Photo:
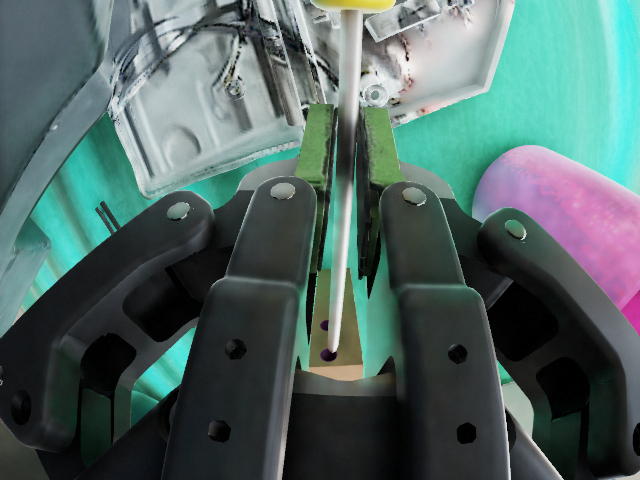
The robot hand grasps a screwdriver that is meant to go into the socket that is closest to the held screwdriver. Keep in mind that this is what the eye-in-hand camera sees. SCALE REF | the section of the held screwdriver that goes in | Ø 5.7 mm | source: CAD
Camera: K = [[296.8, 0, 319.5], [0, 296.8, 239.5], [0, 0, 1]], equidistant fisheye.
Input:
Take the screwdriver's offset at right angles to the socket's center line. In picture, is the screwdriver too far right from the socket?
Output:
Yes
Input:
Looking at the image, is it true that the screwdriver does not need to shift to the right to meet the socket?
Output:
Yes
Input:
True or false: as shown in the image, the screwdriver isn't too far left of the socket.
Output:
True
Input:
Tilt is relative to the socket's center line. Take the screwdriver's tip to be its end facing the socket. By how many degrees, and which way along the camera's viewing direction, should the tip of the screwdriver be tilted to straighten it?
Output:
7° toward the camera
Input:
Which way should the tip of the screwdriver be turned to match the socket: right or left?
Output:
Right
